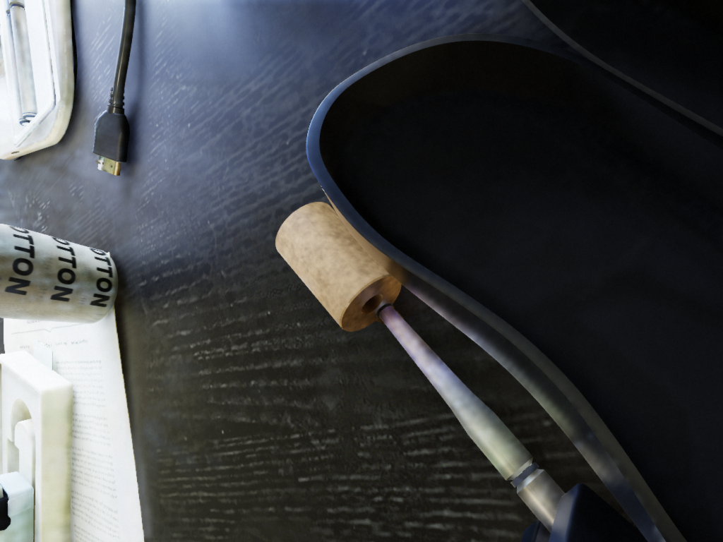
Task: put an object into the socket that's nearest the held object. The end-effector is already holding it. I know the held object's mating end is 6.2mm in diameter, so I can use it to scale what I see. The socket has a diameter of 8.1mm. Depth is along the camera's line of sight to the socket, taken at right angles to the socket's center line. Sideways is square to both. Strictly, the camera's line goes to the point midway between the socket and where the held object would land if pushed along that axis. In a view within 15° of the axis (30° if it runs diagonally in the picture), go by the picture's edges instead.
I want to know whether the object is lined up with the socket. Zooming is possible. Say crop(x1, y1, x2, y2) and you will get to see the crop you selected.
crop(340, 260, 450, 370)
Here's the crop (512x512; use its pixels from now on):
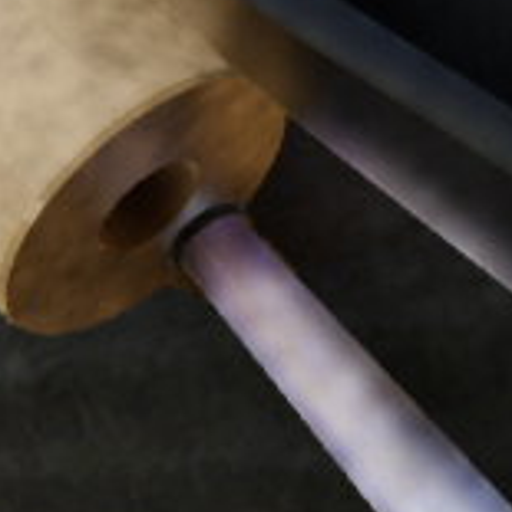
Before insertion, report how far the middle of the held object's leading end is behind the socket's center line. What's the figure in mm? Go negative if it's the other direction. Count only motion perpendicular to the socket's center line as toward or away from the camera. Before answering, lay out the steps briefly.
Leading end at (202, 231), socket at (149, 208)
Gap along the axis ≈ 0.4 mm
Pushed straight in, it lands at (198, 227)
Its miss has a component of 48.0 px away from the viewer
Scale that way ≈ 6.25 px/mm
Offset = 48.0 / 6.25 = 7.7 mm
=> 7.7
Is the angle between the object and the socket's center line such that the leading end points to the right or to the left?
Right
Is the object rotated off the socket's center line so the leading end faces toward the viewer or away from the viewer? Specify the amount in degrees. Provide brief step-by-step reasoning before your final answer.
If it were straight, the object would be seen about 67° from end-on
It's seen about 68° from end-on
Its back end leans 68 - 67 = 1° away from the viewer, so its leading end points toward the viewer
=> Toward, 1°
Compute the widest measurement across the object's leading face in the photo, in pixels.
92 px
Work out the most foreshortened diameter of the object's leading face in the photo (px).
35 px
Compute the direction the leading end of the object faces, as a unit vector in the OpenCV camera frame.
[-0.58, -0.68, 0.45]
